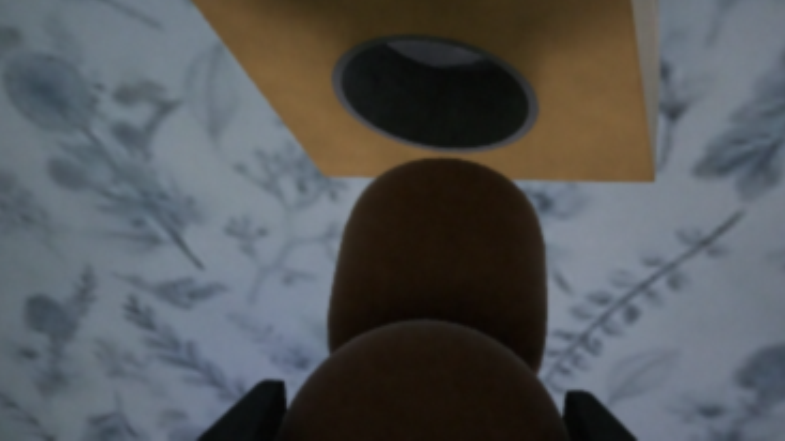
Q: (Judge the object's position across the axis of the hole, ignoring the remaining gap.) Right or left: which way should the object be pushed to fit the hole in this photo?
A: It should be pushed to the left.
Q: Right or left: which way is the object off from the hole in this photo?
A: It's off to the right.
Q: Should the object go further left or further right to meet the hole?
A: left
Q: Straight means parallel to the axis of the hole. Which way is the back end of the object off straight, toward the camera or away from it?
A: Toward the camera, by 28°.
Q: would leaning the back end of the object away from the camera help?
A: yes
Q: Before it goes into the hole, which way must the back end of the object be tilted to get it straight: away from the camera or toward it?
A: The back end must be tilted 28° away from the camera.
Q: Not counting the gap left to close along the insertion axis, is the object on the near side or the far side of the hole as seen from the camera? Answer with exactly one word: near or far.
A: far
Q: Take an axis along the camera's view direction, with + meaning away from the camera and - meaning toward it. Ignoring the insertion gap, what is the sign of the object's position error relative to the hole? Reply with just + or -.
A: +
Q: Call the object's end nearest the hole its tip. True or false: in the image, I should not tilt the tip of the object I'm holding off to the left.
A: True
